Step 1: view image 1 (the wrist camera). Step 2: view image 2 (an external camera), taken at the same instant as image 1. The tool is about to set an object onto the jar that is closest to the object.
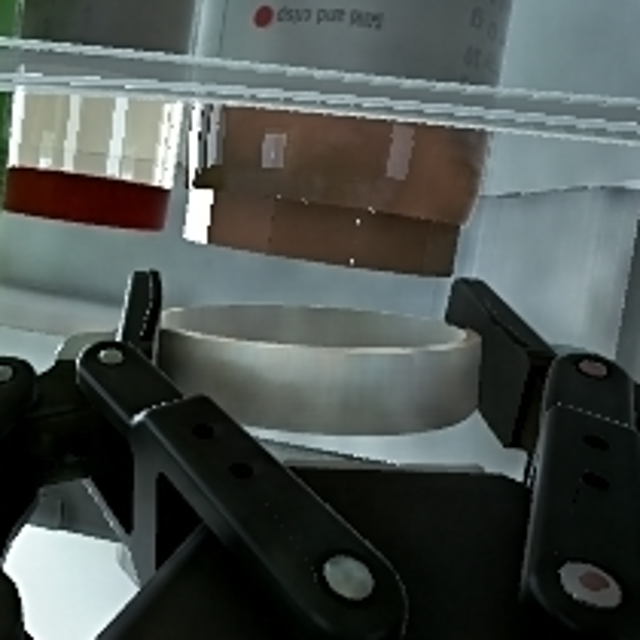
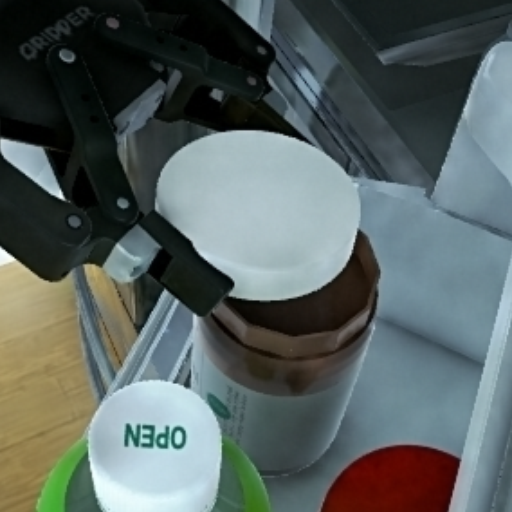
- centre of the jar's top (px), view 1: (312, 255)
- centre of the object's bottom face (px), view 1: (306, 321)
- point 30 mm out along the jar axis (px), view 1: (295, 369)
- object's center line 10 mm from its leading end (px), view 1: (305, 364)
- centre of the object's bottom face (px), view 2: (255, 225)
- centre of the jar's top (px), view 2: (293, 264)
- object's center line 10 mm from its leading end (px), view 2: (258, 205)
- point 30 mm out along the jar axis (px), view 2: (304, 214)
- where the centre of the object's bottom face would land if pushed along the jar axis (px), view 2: (252, 249)
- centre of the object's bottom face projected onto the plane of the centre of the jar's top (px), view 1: (316, 259)
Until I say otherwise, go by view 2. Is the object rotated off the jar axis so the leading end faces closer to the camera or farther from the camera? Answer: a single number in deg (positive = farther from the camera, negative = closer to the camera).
-6.5
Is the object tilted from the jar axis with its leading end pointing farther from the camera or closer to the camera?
closer
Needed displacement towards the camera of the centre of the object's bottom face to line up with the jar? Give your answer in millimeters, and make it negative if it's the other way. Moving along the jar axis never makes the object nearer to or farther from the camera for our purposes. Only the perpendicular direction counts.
4
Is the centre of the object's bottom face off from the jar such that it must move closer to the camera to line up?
yes
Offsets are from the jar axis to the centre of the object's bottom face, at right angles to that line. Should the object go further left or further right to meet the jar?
right
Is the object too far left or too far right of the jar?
left
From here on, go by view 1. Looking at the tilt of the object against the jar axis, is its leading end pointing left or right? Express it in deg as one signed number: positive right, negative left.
-6.6
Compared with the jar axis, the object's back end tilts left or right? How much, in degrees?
6.6 degrees right
